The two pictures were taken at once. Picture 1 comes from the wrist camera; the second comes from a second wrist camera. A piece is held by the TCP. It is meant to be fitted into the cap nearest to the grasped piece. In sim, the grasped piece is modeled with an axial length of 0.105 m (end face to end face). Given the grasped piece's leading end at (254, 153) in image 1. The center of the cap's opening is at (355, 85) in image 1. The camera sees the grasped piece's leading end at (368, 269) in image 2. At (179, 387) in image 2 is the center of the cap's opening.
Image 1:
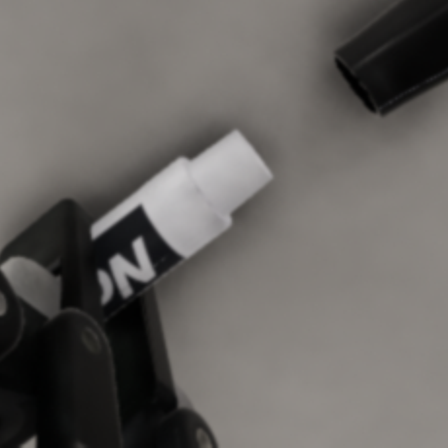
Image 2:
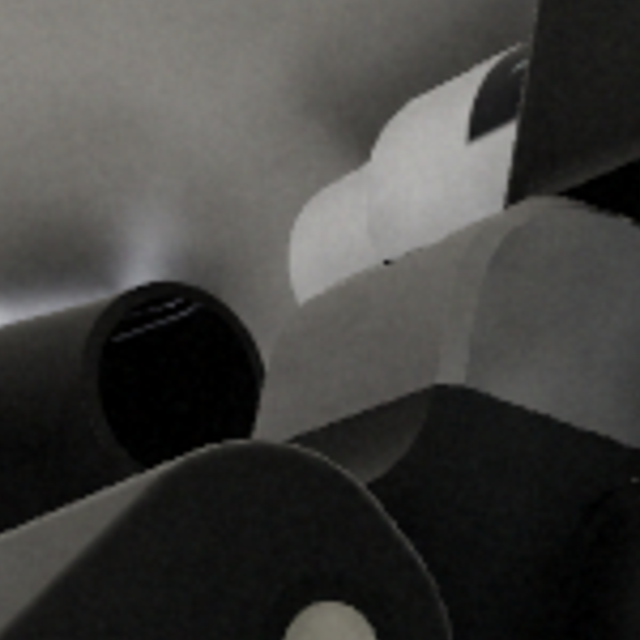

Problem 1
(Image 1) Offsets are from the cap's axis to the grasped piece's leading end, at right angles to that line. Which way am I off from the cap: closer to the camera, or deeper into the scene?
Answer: Deeper into the scene.
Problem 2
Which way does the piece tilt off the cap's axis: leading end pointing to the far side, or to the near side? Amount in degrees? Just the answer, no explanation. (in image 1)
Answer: 1 deg to the near side
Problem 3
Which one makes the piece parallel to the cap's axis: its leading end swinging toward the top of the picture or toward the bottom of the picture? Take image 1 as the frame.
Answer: down
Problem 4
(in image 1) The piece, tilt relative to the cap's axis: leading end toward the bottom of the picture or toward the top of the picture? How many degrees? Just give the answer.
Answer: 4 deg up
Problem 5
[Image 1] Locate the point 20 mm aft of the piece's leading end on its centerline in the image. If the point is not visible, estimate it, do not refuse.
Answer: (176, 212)
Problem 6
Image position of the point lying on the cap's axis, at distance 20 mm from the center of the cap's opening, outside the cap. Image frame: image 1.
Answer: (268, 143)
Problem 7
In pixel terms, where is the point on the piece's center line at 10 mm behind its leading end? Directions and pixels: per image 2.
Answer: (456, 230)
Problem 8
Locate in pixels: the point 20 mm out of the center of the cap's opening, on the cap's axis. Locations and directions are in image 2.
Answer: (348, 325)
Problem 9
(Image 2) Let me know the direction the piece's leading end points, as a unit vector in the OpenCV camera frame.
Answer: [-0.65, 0.31, 0.70]
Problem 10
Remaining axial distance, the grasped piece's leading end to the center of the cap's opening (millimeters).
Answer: 23.7 mm
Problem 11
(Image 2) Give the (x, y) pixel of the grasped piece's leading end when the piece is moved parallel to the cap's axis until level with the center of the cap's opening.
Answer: (166, 347)
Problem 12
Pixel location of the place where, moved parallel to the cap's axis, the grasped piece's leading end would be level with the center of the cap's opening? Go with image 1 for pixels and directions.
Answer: (354, 87)
